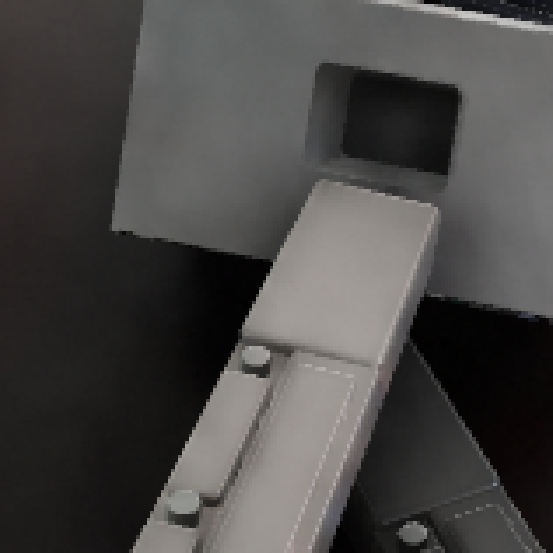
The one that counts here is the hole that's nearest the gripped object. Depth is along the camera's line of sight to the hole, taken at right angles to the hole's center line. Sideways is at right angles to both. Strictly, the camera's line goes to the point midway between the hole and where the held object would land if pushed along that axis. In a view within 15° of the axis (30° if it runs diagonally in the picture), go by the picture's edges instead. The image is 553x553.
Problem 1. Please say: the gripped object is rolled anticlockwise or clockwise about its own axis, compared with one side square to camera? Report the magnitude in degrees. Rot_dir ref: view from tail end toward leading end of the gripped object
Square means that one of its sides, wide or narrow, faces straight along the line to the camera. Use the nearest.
12° anticlockwise
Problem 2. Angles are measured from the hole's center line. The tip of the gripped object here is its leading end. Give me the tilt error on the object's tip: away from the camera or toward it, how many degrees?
Toward the camera, 13°
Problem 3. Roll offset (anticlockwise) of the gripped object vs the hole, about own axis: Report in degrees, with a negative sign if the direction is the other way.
-5
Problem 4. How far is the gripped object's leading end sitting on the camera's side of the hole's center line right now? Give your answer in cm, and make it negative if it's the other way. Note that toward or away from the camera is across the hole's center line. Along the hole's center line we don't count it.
-0.47
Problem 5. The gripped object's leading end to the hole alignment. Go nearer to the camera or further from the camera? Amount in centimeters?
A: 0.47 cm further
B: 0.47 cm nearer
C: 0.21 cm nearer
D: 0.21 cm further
B
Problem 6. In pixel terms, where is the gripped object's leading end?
[376, 222]
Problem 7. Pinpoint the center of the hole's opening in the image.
[380, 127]
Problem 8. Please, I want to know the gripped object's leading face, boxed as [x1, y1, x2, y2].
[310, 174, 443, 269]
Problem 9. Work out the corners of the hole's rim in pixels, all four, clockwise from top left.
[317, 60], [462, 87], [445, 195], [300, 166]
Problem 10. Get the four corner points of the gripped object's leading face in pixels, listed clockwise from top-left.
[317, 174], [443, 204], [432, 269], [310, 240]
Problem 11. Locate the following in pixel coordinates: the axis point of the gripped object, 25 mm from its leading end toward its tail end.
[324, 341]
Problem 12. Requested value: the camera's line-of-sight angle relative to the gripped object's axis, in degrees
41
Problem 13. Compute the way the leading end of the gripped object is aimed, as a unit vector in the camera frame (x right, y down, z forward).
[0.15, -0.53, 0.83]
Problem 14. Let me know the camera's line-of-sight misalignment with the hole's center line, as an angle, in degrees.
16
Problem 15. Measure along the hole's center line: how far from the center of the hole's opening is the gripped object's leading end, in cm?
0.33 cm
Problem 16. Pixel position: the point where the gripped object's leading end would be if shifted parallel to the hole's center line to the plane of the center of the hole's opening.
[382, 219]
